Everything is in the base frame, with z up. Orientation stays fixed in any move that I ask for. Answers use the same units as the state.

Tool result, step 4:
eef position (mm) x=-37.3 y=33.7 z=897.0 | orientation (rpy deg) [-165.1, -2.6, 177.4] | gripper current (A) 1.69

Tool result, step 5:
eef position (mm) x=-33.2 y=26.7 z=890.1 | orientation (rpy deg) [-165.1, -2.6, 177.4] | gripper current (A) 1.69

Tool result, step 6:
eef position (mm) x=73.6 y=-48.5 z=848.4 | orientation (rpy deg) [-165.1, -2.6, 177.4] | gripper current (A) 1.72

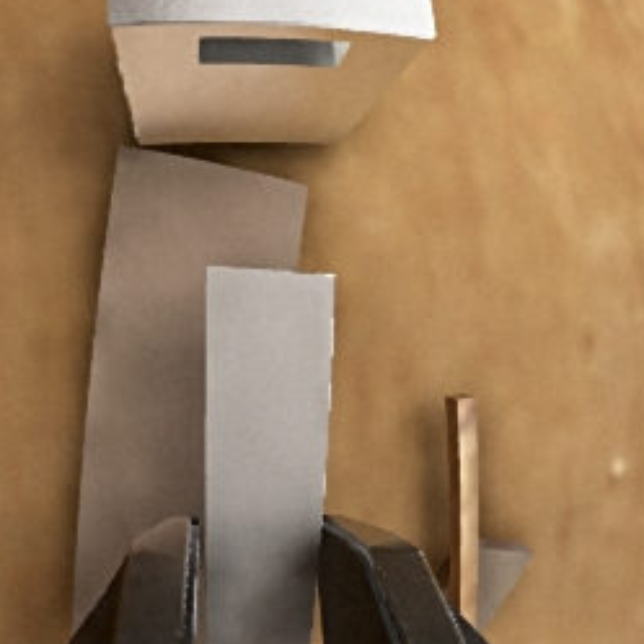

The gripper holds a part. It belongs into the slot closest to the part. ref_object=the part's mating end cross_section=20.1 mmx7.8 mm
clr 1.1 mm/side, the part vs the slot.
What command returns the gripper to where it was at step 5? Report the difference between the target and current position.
x=-106.8 y=75.2 z=41.7

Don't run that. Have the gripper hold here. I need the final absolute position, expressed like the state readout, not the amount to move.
x=73.6 y=-48.5 z=848.4
